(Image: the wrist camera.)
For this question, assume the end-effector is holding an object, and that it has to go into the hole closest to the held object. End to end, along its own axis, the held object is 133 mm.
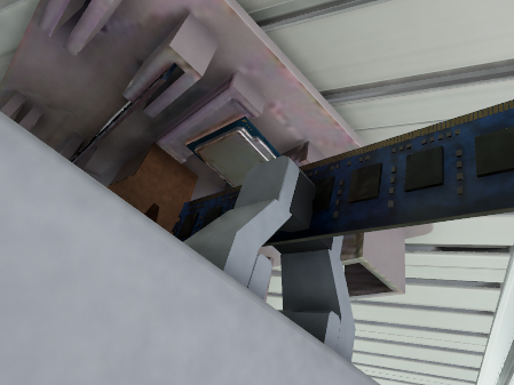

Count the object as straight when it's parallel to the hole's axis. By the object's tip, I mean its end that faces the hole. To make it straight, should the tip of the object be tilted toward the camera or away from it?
The tip should be tilted 2° toward the camera.

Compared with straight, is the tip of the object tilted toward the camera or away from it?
The tip is tilted 2° away from the camera.

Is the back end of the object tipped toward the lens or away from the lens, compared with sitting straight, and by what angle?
Toward the lens, 2°

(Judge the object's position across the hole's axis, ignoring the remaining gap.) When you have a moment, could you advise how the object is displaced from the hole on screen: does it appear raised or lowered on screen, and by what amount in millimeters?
Lowered, 4 mm

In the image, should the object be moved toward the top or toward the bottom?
Top

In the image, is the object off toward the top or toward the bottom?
Bottom

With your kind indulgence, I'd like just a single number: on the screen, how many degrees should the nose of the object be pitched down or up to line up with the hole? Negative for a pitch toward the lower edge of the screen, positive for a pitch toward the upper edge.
-5°

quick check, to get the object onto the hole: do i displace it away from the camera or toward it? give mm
toward the camera, 3 mm

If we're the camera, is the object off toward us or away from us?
away from us

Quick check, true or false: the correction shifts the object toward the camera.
True
